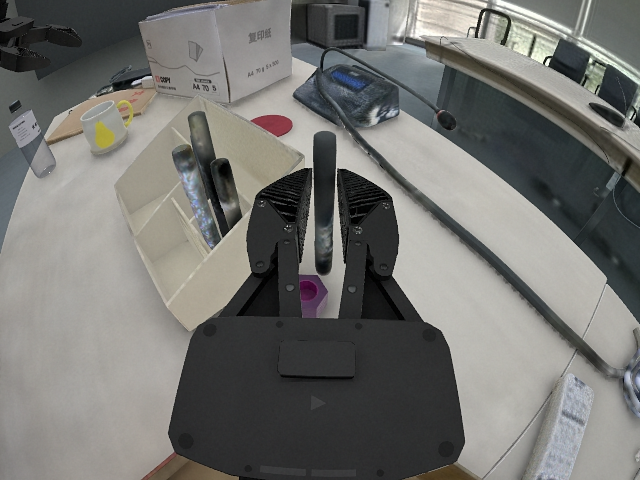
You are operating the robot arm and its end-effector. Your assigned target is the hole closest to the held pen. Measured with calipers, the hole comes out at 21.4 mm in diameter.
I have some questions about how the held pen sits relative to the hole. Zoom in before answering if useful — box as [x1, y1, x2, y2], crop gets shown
[270, 210, 370, 310]
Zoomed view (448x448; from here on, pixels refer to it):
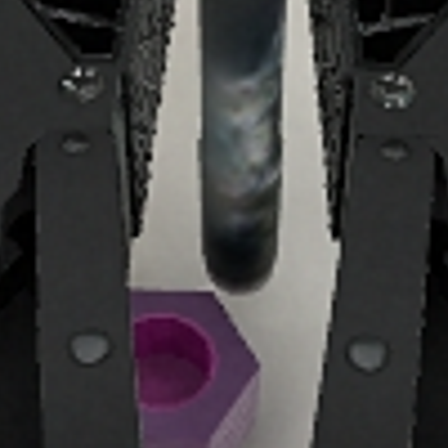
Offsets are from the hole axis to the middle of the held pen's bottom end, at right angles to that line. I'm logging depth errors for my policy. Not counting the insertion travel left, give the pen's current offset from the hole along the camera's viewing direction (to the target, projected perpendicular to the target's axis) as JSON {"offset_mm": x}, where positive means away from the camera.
{"offset_mm": 20}
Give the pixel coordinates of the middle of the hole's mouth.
[160, 360]
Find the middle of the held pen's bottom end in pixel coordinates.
[239, 269]
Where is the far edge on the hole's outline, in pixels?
[162, 316]
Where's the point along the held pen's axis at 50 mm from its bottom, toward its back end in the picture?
[241, 115]
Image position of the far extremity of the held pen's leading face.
[239, 241]
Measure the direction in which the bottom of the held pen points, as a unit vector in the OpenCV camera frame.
[0.00, 0.64, 0.77]
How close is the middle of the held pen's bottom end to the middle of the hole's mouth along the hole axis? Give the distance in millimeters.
5 mm
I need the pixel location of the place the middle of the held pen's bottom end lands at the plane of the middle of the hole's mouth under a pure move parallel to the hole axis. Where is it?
[239, 282]
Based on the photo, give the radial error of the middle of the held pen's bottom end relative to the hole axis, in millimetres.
26 mm
